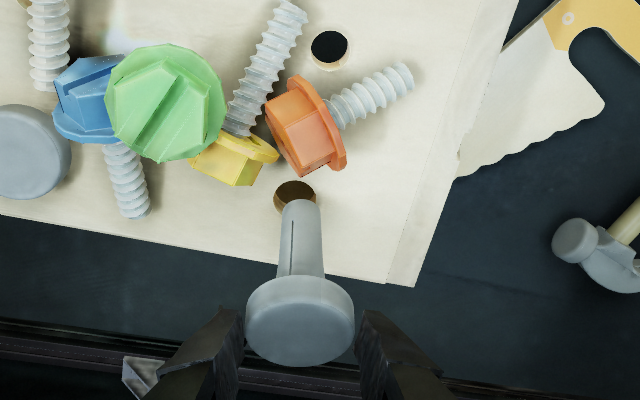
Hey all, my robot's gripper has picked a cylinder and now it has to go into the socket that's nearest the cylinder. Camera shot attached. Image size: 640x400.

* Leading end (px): x=301, y=213
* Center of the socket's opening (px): x=294, y=200
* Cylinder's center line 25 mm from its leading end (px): x=300, y=262
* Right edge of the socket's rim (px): x=316, y=200
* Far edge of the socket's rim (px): x=294, y=219
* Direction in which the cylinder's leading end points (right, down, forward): [-0.02, -0.64, 0.77]
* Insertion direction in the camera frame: [-0.03, -0.44, 0.90]
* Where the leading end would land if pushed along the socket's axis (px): x=301, y=203

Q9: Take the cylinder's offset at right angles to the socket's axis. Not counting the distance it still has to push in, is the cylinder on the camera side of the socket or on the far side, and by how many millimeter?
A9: On the far side, 1.6 mm.

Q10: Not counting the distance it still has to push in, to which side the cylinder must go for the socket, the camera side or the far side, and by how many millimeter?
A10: To the camera side, 1.6 mm.

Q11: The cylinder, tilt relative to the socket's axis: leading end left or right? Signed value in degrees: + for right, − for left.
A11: 0.4

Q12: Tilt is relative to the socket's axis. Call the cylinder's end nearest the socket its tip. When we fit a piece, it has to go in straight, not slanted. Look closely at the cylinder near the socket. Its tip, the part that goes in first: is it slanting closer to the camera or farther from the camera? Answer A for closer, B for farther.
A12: A

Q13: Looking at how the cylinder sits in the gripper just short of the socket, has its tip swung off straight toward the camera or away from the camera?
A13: Its tip has swung 13.9° toward the camera.
